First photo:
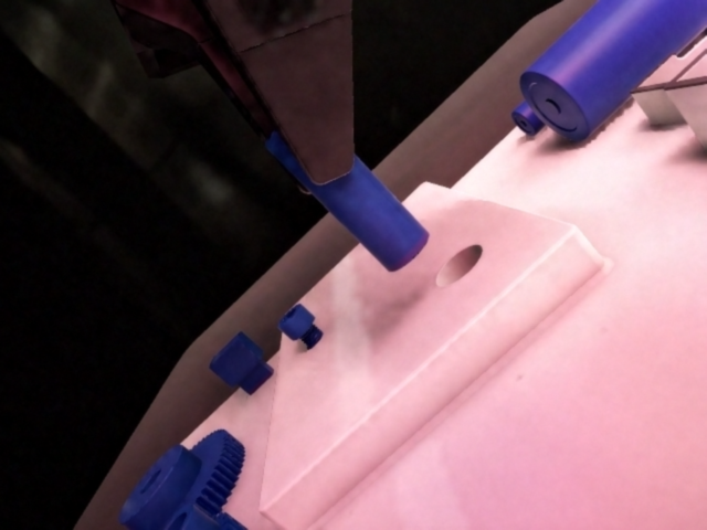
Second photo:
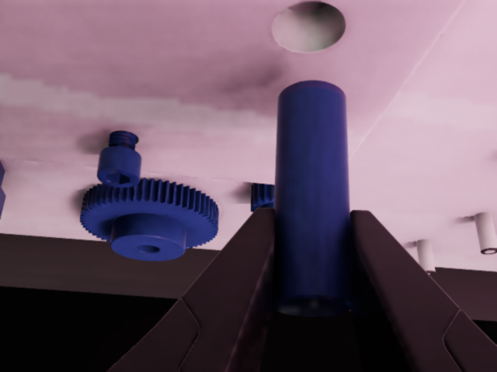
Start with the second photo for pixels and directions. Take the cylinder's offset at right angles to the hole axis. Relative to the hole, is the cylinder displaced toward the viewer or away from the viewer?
Away from the viewer
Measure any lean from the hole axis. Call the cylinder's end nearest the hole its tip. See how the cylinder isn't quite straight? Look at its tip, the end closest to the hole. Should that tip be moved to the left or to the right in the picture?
Left
